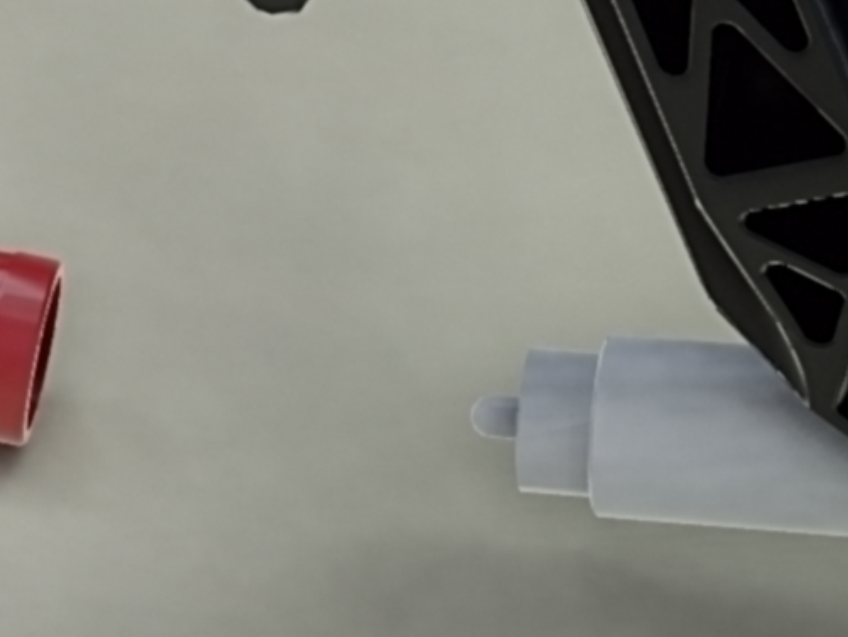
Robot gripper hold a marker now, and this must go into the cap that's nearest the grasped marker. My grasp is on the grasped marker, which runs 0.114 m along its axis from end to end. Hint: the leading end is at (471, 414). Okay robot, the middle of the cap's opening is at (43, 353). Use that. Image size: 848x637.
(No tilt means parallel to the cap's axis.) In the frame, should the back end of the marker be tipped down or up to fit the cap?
down
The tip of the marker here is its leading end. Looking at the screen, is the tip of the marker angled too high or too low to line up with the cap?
Too low
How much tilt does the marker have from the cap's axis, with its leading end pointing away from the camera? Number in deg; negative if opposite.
6
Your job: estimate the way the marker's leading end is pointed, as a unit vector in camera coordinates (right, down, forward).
[-0.97, -0.07, 0.22]
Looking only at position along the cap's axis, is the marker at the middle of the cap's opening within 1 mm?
no
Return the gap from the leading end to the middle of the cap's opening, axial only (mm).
35
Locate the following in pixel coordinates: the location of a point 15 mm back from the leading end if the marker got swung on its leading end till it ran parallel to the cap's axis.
(655, 453)
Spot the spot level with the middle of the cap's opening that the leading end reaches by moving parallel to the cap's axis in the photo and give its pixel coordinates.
(47, 325)
